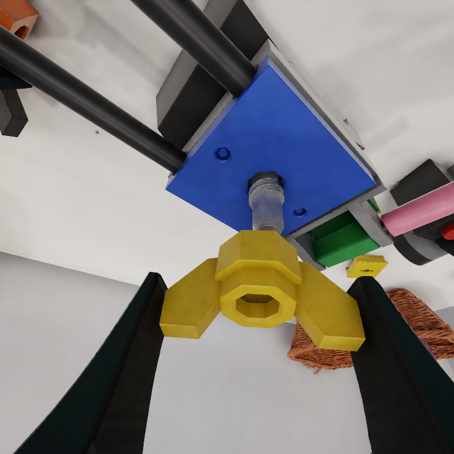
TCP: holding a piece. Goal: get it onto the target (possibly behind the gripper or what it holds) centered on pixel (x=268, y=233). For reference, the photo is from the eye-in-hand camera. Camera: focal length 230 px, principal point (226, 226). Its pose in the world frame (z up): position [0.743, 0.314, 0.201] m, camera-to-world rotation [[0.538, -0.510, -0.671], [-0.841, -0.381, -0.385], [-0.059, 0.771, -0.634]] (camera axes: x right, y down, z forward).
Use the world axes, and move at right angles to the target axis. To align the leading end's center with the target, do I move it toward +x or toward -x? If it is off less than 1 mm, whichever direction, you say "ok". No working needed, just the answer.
+x
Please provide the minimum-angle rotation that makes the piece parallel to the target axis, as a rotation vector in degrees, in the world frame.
[8, -9, 0]
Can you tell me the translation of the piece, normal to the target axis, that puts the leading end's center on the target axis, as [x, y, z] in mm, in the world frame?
[4.1, -4.9, 0.0]
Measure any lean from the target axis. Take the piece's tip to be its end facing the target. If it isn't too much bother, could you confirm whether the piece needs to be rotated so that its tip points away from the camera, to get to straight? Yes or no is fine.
No
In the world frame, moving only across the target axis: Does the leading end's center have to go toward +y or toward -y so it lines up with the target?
-y
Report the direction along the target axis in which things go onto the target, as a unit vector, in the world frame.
[0.00, 0.00, -1.00]
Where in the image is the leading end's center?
(256, 257)
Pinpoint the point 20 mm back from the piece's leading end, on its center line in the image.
(257, 293)
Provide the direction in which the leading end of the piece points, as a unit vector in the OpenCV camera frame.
[0.09, -0.63, 0.77]
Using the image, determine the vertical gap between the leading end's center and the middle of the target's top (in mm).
14
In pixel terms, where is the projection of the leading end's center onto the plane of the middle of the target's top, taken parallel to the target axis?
(256, 233)
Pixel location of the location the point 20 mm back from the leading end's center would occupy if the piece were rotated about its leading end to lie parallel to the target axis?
(257, 298)
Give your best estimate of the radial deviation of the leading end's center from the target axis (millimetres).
6
